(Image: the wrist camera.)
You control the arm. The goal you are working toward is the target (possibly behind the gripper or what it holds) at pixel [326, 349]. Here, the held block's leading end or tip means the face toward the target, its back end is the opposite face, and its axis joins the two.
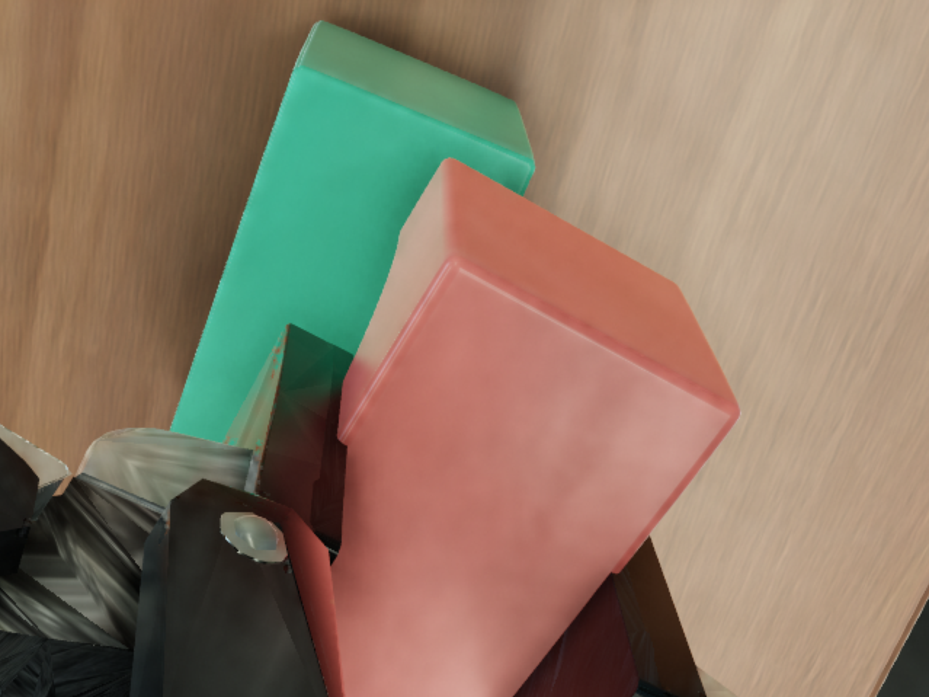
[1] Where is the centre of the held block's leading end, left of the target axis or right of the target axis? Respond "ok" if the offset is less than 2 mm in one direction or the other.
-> Right

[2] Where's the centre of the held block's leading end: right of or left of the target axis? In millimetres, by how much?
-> Right, 11.9 mm

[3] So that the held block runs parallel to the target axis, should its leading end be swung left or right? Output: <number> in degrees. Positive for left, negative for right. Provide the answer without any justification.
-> 0

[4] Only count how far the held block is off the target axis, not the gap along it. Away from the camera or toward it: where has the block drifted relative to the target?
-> Away from it

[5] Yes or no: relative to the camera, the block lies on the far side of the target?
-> Yes

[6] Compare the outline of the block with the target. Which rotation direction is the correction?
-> Counterclockwise

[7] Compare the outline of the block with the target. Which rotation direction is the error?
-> Clockwise

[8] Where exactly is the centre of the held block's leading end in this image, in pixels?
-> (424, 438)

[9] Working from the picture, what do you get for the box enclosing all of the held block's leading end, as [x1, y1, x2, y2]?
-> [197, 150, 682, 664]

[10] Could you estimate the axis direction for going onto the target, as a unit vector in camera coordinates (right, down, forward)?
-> [-0.03, -0.48, 0.88]

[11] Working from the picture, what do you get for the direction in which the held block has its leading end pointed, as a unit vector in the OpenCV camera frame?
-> [-0.02, -0.48, 0.87]

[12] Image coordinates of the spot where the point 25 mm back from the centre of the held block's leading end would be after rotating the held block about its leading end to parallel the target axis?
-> (427, 570)

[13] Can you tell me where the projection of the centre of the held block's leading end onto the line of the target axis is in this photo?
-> (320, 387)

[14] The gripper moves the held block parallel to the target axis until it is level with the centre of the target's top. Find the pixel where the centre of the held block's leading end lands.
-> (423, 398)
